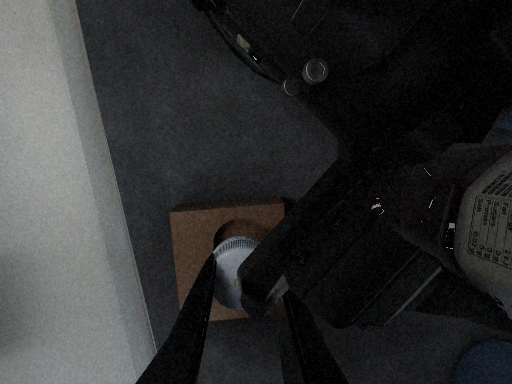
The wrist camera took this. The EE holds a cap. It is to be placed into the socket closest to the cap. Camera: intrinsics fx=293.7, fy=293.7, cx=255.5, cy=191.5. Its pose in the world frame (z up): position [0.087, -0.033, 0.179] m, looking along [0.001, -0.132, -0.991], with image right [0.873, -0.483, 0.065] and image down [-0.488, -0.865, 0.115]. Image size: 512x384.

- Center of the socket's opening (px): (240, 245)
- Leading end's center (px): (241, 265)
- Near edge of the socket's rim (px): (239, 218)
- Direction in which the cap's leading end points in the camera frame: [-0.08, -0.18, 0.98]
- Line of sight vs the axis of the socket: 17 degrees
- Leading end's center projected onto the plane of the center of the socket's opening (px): (240, 245)
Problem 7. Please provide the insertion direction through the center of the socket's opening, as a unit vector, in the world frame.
[0.00, 0.00, -1.00]
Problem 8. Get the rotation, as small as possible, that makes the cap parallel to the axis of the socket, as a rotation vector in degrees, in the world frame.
[-3, 1, 0]
